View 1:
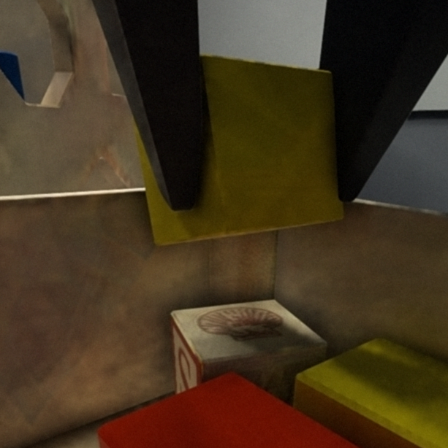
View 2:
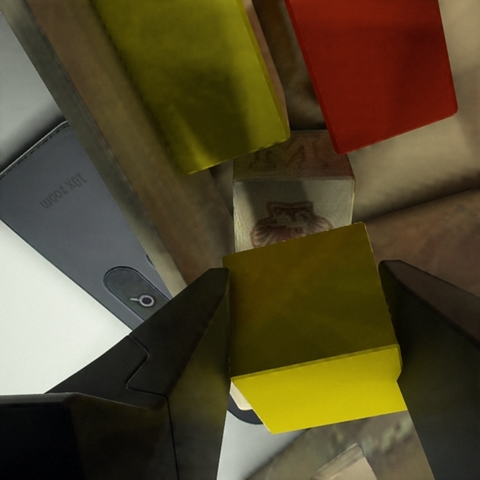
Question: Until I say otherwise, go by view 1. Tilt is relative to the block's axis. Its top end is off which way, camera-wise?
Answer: Away from the camera.
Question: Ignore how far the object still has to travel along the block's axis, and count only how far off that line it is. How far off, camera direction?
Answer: 2.9 mm too close to the camera.
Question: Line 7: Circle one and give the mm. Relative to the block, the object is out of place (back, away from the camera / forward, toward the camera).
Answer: Forward, toward the camera, 2.9 mm
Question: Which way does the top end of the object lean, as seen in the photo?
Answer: Left
